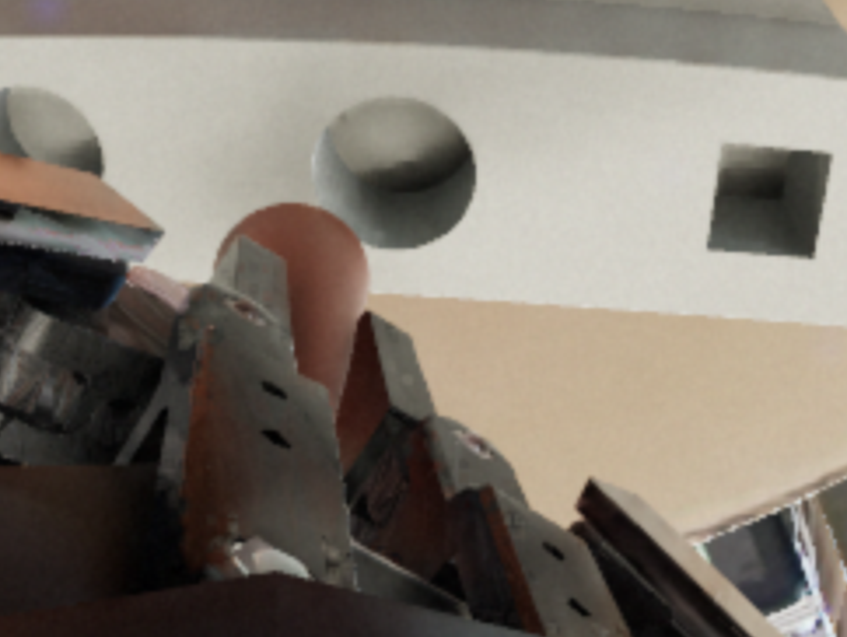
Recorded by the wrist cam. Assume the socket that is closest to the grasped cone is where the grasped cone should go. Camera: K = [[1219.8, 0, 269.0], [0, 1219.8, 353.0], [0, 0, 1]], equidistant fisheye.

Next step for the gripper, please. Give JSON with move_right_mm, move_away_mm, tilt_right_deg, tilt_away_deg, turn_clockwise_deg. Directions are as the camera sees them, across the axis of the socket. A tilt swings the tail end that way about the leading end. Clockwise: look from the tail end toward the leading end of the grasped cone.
{"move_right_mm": 12.2, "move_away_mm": -8.0, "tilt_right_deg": -7, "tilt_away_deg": 13, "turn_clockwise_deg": 0}
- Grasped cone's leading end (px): (291, 279)
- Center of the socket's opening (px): (393, 175)
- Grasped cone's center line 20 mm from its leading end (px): (293, 316)
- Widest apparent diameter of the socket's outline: 165 px
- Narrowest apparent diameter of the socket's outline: 152 px
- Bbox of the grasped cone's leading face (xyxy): [212, 202, 369, 354]
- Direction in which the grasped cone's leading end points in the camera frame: [0.00, -0.32, 0.95]
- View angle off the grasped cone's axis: 15°
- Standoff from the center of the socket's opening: 33.9 mm
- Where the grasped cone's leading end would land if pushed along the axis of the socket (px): (318, 197)
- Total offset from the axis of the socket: 14.5 mm
